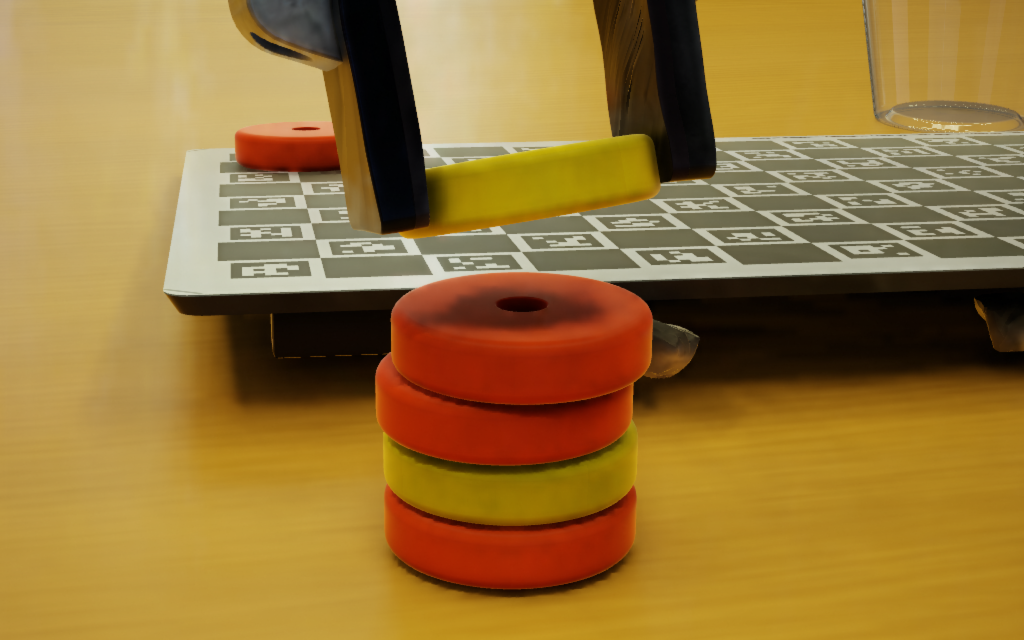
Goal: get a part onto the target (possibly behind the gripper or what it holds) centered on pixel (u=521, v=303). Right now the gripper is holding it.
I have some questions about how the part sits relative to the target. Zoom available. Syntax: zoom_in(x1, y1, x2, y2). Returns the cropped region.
zoom_in(310, 0, 800, 490)
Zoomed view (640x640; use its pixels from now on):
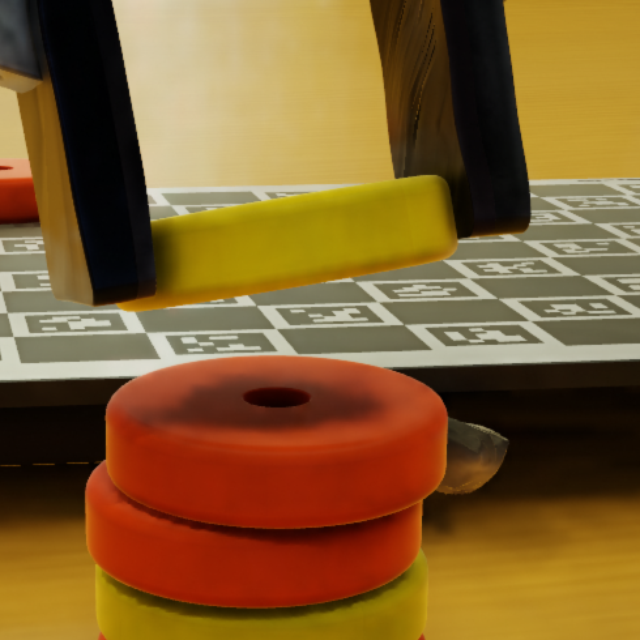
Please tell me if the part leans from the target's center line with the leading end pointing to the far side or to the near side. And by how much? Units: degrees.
near side, 13 degrees
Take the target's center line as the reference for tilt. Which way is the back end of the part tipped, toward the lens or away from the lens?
Away from the lens
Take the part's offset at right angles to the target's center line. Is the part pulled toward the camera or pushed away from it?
pulled
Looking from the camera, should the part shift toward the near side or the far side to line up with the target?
Far side
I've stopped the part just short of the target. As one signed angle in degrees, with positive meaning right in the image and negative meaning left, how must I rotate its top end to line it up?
10°
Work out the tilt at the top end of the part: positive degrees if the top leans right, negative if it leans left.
-10°
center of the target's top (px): (276, 397)
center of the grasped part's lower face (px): (288, 285)
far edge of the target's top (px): (277, 351)
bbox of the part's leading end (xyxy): [116, 256, 459, 314]
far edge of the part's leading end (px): (294, 281)
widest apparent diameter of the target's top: 334 px
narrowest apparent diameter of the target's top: 98 px
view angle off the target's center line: 73 degrees
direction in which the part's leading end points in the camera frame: [0.17, 0.98, 0.07]
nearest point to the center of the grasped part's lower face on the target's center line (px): (277, 282)
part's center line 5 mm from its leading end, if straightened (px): (288, 240)
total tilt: 16 degrees
